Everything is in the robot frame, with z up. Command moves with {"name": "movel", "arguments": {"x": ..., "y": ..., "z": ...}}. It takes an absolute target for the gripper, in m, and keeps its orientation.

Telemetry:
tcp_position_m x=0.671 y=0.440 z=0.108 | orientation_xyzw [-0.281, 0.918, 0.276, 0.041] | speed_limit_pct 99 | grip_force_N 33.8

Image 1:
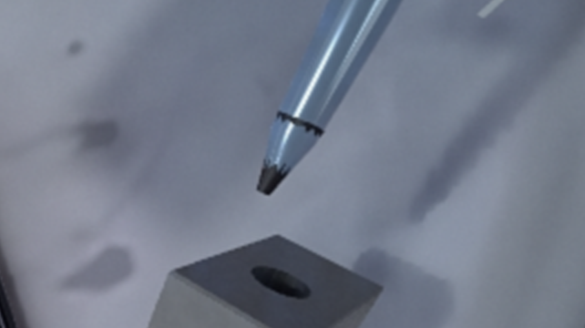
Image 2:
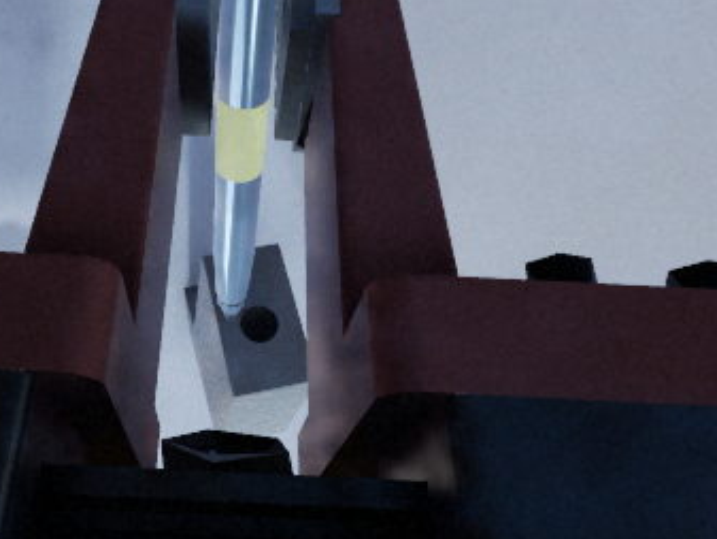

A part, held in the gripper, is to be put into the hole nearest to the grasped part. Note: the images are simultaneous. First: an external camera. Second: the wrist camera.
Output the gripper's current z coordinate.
0.108 m

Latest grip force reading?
33.8 N
